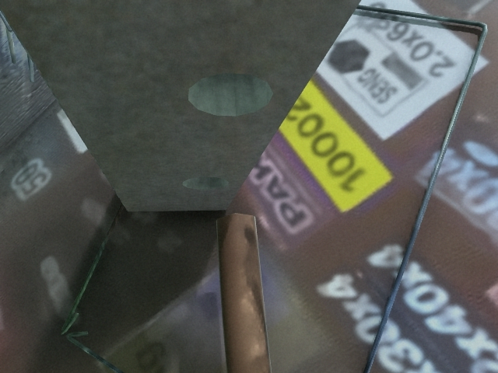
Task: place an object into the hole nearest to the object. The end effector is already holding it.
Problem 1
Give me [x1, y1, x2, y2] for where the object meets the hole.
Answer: [100, 113, 360, 373]
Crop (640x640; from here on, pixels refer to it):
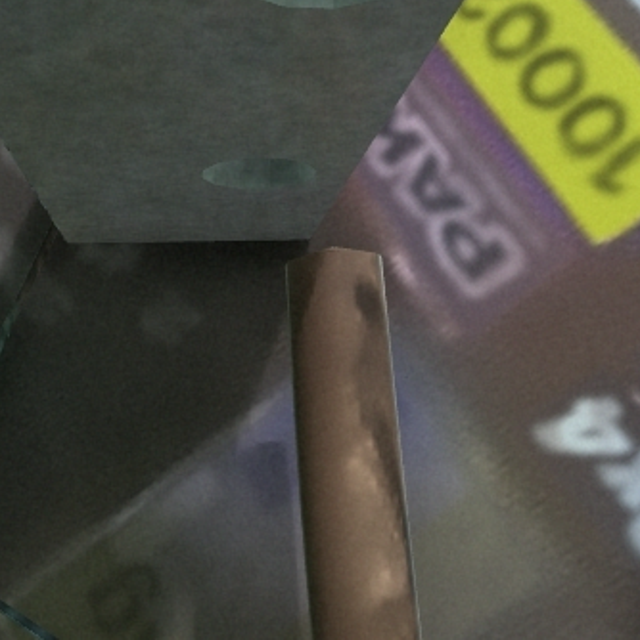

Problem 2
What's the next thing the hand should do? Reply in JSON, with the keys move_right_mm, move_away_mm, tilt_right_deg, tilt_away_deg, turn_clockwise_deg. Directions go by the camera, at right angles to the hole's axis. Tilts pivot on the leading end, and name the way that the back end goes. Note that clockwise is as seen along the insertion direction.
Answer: {"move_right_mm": -10.3, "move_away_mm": -8.5, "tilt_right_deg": -1, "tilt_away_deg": 0, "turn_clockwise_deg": 0}

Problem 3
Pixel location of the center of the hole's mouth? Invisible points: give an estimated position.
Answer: (259, 174)

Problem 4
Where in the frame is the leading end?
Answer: (334, 246)

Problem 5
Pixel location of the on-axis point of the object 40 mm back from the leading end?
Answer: (351, 538)

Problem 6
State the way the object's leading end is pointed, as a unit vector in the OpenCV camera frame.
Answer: [-0.07, -0.96, 0.27]

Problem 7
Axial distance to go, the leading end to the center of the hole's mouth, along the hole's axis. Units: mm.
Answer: 9.0 mm

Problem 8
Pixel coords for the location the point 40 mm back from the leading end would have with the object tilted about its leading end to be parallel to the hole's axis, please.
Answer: (349, 538)

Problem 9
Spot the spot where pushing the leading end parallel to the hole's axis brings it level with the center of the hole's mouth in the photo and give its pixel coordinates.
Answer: (331, 187)

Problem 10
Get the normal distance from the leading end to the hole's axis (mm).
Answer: 13.4 mm
